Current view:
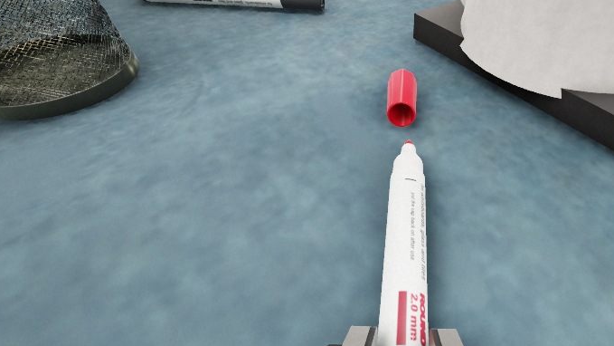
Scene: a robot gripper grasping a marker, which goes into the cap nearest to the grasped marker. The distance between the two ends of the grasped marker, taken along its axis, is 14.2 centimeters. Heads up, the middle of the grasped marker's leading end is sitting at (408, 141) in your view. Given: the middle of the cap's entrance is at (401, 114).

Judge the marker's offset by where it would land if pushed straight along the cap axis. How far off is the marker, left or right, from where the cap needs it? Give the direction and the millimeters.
4 mm right
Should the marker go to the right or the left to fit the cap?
It should go to the left.
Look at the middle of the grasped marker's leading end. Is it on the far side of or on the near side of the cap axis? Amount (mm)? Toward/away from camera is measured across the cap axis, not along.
4 mm to the near side
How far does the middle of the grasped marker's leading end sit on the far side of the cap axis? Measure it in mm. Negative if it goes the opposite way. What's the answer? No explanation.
-4
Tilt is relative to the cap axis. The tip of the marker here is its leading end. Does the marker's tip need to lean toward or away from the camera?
It needs to lean toward the camera.
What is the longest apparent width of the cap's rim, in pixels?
25
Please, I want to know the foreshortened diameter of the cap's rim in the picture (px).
22
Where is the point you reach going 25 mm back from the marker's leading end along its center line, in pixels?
(407, 177)
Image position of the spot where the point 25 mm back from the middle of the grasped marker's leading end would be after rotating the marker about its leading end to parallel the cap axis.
(408, 178)
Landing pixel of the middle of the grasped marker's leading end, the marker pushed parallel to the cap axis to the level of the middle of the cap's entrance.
(409, 109)
